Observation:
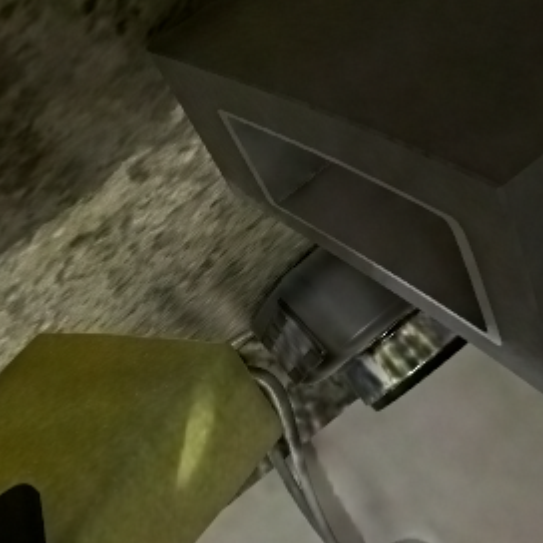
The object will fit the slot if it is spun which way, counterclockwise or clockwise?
clockwise

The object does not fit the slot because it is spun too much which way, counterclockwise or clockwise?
counterclockwise

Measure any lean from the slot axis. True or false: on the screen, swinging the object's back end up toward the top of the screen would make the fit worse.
False

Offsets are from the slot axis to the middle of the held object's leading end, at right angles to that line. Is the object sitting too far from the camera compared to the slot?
Yes

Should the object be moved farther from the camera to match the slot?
No

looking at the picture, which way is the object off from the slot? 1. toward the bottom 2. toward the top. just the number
1

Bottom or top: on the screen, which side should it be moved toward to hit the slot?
top

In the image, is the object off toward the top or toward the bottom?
Bottom

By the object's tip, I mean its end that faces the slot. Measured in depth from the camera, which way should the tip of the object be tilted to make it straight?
Toward the camera

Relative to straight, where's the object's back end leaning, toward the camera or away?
It's leaning toward the camera.
